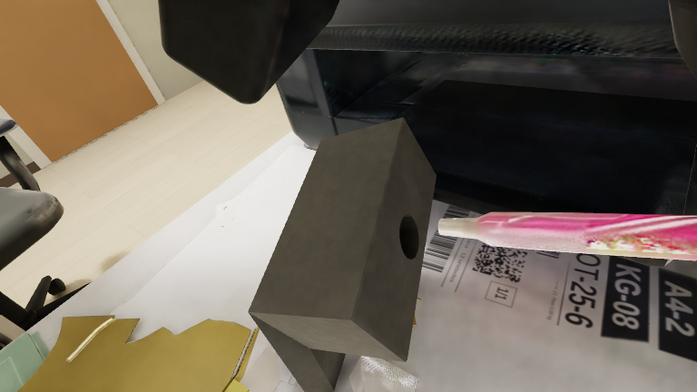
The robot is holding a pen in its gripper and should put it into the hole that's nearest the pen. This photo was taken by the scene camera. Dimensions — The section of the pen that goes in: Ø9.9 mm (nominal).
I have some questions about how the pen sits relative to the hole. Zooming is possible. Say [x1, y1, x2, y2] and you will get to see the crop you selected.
[360, 110, 580, 330]
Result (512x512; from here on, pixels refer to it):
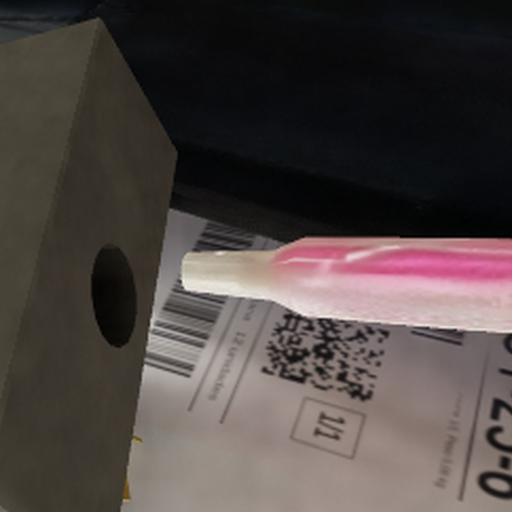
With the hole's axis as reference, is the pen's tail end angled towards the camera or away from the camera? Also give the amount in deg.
Towards, 2°
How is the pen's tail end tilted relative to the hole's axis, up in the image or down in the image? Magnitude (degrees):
Down, 7°
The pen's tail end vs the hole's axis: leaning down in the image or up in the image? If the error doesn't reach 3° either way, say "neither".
Down
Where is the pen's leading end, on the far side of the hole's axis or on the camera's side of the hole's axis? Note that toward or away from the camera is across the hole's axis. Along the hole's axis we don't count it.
Camera's side
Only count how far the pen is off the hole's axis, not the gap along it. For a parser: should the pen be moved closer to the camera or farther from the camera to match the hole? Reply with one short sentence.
It should be moved farther from the camera.
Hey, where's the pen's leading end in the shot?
[188, 271]
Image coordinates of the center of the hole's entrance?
[115, 295]
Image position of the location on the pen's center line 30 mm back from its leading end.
[439, 282]
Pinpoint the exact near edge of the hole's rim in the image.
[91, 297]
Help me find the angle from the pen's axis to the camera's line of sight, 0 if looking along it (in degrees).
68°
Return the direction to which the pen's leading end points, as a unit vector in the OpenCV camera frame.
[-0.80, 0.01, 0.60]
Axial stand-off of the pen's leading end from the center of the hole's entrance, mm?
13 mm
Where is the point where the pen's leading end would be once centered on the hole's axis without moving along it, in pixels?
[198, 289]
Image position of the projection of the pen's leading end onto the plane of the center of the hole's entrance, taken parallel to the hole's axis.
[104, 278]
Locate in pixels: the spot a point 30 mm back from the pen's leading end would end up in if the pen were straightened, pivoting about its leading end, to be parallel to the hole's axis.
[438, 251]
